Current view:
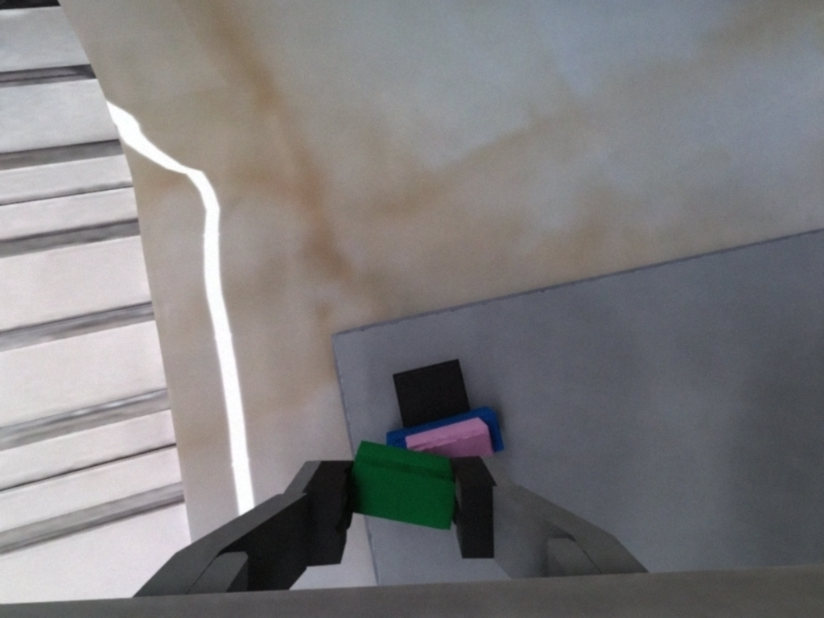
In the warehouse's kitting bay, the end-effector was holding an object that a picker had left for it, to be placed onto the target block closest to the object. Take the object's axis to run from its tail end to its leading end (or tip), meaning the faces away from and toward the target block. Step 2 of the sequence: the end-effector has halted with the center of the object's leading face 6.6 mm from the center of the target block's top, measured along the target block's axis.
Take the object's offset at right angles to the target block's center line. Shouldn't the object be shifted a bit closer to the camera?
No

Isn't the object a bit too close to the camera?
Yes

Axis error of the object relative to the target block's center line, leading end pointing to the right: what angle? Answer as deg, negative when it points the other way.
4

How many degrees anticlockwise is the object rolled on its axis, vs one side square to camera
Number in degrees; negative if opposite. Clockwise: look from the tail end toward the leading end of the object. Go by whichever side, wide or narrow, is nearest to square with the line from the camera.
-12

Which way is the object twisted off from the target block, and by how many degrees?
Clockwise, 24°

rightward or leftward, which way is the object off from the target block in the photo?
leftward

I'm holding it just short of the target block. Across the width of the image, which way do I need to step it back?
To the right.

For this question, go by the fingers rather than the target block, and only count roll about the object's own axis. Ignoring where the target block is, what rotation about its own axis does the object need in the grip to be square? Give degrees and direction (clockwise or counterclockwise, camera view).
12° counterclockwise

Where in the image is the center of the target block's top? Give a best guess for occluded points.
(454,460)

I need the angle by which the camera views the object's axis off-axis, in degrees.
29°

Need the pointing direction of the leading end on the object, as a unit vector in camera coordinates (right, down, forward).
[-0.04, 0.08, 1.00]

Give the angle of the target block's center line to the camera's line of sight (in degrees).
30°

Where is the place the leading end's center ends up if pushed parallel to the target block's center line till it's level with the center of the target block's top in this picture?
(401,463)

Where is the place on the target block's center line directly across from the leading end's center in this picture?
(459,470)

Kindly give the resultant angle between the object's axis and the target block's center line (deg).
4°
